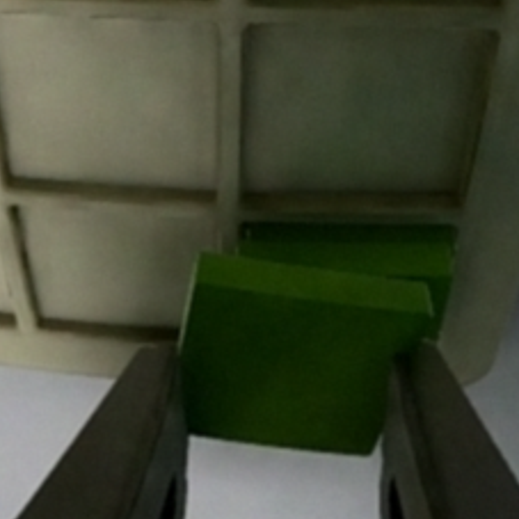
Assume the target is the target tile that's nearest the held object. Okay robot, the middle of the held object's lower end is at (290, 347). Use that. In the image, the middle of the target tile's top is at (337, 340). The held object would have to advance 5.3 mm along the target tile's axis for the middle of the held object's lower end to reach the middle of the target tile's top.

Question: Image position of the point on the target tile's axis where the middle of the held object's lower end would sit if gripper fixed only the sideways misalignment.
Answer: (338, 375)
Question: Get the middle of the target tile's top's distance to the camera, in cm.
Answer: 11.3 cm
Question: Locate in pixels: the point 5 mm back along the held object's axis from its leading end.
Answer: (290, 378)
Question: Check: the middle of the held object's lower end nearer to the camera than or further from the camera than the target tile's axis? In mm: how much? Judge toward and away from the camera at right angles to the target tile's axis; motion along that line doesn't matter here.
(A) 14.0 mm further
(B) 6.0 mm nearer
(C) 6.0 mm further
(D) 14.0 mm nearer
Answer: B
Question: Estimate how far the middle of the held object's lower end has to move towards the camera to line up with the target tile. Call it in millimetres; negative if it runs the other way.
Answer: -6.0
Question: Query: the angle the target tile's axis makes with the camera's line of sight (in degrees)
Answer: 54°
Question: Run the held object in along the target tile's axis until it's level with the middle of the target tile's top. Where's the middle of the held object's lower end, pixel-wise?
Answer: (291, 312)
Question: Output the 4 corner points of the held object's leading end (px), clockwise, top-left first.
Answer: (198, 248), (427, 281), (368, 425), (167, 399)
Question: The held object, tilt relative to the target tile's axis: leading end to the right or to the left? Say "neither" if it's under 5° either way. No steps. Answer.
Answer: neither
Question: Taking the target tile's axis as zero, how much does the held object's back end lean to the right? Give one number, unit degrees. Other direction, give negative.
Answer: 1
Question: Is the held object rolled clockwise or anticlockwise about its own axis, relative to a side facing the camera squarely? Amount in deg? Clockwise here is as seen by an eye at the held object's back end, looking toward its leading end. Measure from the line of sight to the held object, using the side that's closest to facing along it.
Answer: clockwise, 12°
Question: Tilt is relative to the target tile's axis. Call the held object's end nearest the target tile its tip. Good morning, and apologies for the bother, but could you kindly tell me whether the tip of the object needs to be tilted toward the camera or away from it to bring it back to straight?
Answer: Toward
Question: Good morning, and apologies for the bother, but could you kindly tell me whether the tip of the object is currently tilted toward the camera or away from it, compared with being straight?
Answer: Away
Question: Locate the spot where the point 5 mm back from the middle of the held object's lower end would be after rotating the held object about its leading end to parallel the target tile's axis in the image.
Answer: (289, 382)
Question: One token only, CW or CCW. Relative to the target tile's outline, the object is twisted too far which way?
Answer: CW
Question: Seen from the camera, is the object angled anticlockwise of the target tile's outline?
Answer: No
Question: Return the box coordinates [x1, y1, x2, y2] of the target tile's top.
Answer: [233, 272, 456, 394]
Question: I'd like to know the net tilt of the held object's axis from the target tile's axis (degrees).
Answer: 9°
